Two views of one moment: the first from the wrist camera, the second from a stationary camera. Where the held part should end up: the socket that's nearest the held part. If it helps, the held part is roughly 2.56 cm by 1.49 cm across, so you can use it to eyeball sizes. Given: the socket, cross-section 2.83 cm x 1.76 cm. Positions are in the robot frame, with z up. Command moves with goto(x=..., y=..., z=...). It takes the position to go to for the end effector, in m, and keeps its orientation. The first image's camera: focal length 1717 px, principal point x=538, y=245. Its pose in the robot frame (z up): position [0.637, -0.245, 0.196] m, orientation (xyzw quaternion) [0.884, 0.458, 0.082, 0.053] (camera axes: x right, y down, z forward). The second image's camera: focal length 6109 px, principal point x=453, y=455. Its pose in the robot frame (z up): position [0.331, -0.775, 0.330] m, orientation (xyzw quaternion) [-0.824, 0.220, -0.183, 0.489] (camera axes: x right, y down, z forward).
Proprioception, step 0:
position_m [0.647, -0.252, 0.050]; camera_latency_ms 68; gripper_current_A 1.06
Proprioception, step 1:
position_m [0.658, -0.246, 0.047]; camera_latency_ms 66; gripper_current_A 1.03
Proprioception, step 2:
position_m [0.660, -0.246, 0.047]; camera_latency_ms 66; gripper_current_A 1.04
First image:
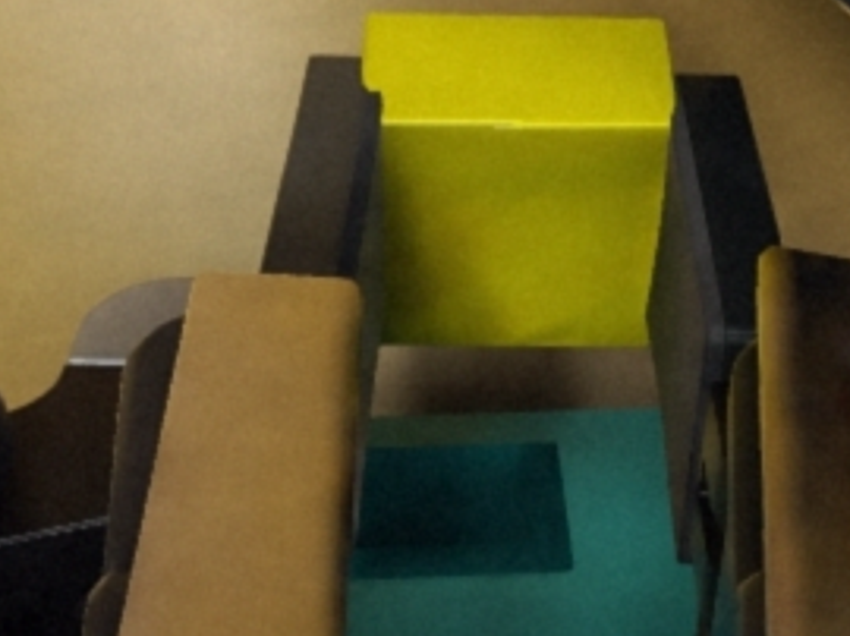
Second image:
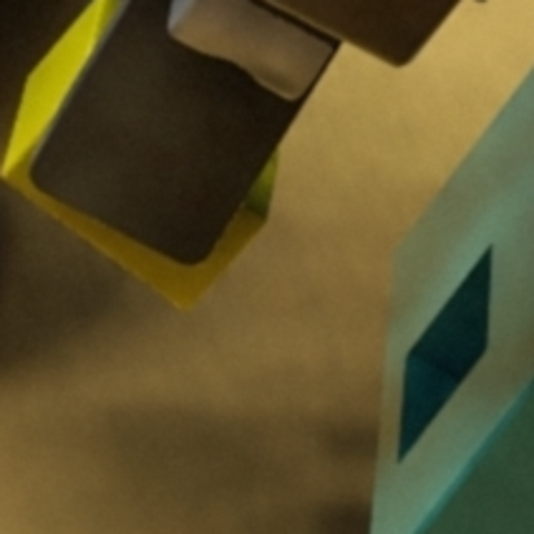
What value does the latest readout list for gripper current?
1.04 A
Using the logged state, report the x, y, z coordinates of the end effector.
[0.660, -0.246, 0.047]
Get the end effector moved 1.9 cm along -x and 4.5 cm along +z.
goto(x=0.641, y=-0.246, z=0.092)
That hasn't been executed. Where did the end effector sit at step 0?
[0.647, -0.252, 0.050]
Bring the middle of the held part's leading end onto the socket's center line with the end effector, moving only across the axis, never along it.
goto(x=0.657, y=-0.253, z=0.049)
